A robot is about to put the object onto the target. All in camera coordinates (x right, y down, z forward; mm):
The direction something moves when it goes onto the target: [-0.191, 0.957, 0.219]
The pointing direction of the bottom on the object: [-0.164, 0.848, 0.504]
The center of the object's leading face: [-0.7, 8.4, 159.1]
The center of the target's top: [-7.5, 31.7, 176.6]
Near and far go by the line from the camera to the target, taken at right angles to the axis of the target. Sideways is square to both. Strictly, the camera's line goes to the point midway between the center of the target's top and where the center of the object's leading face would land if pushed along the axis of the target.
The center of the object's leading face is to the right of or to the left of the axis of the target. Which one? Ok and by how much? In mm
2.1 mm right
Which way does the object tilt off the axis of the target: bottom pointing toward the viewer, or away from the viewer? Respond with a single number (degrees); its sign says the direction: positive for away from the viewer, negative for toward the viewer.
18
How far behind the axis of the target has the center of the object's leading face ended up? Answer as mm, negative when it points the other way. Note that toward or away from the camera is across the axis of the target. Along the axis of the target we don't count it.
-11.7
